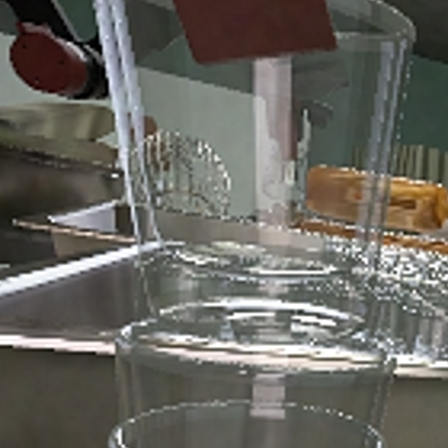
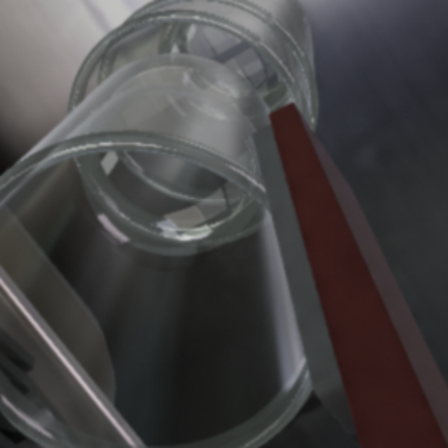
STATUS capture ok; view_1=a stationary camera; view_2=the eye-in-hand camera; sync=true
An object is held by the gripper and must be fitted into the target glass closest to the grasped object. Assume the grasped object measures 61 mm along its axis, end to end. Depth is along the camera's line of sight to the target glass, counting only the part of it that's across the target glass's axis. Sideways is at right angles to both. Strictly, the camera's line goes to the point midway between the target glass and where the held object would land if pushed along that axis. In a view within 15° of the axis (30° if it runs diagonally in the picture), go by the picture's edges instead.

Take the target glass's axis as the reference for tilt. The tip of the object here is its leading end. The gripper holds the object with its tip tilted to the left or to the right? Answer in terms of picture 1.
The tip is tilted to the right.

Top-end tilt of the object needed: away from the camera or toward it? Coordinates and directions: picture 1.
The top end needs tilting 5° away from the camera.

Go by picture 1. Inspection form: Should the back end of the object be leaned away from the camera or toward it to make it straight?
The back end should be leaned 5° away from the camera.
